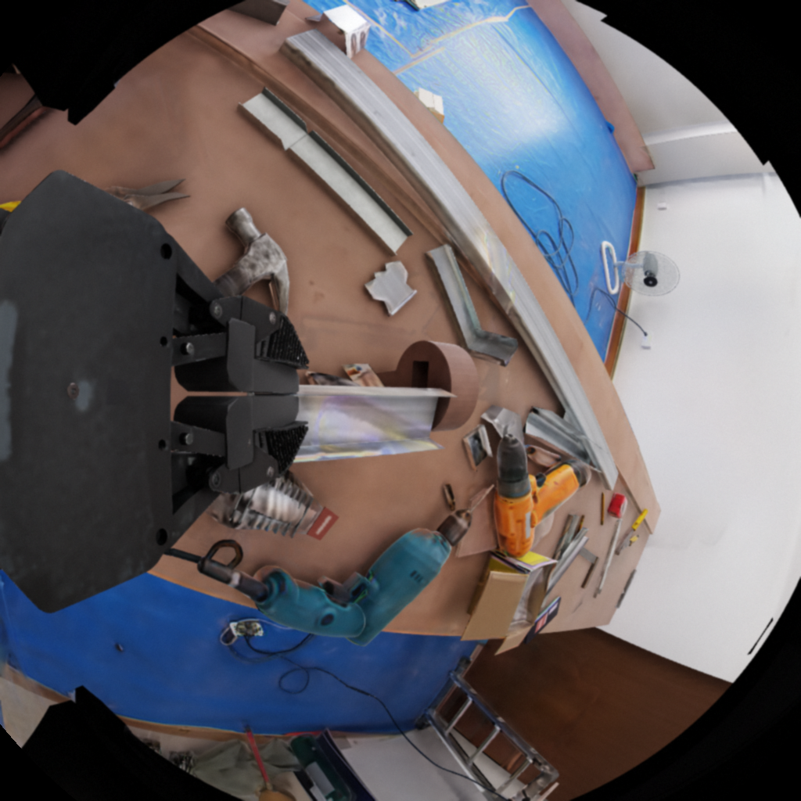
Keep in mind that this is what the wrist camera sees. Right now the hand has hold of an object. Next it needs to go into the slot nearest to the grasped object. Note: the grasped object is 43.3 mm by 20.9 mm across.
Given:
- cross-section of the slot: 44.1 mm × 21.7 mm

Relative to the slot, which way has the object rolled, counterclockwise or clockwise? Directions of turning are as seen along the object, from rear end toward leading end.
clockwise
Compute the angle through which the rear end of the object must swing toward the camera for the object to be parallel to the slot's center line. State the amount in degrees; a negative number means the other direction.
0
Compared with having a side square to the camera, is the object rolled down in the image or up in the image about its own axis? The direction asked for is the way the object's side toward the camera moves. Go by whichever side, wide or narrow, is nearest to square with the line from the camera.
down
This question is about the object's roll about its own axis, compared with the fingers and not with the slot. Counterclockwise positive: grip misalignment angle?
-18°
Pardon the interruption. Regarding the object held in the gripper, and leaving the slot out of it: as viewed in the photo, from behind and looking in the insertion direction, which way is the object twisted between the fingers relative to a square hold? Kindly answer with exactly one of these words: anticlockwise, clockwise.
clockwise
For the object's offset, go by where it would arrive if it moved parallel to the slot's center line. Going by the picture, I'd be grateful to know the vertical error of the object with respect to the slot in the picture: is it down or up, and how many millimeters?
Down, 26 mm
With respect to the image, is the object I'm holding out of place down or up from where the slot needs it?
down
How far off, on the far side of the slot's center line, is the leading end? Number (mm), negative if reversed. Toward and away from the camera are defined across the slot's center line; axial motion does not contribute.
-32
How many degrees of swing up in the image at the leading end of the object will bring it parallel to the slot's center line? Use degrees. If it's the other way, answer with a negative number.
0
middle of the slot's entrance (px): (419, 386)
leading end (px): (442, 418)
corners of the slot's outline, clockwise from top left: (413, 360), (428, 361), (425, 413), (410, 410)
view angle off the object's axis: 48°
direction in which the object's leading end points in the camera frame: [0.81, 0.00, 0.58]
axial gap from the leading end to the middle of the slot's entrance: 2 mm
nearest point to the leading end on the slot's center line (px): (417, 386)
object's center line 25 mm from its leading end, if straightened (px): (417, 419)
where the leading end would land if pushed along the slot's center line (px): (444, 418)
